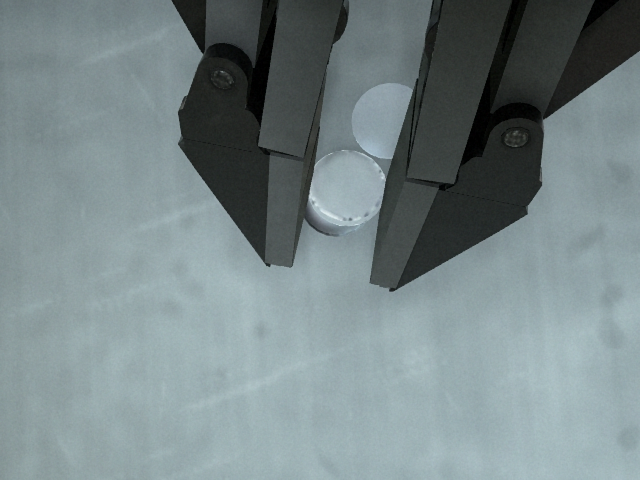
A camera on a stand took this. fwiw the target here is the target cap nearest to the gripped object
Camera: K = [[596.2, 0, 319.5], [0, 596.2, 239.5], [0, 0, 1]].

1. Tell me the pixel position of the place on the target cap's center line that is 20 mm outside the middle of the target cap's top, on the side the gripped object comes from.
(336, 183)

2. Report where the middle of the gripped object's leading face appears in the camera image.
(346, 189)

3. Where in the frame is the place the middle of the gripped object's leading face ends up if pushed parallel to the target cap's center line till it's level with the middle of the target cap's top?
(346, 192)

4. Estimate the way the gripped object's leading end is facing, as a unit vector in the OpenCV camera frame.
[0.00, 0.29, 0.96]

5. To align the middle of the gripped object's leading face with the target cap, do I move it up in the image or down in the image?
down

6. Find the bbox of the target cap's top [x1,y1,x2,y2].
[298, 160, 374, 236]

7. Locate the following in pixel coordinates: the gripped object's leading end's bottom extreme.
(347, 226)

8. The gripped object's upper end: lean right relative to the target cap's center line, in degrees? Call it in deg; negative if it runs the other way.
2

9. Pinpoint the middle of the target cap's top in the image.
(336, 198)

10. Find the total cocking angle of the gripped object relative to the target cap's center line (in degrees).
12

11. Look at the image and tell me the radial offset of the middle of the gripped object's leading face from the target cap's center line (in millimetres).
2.9
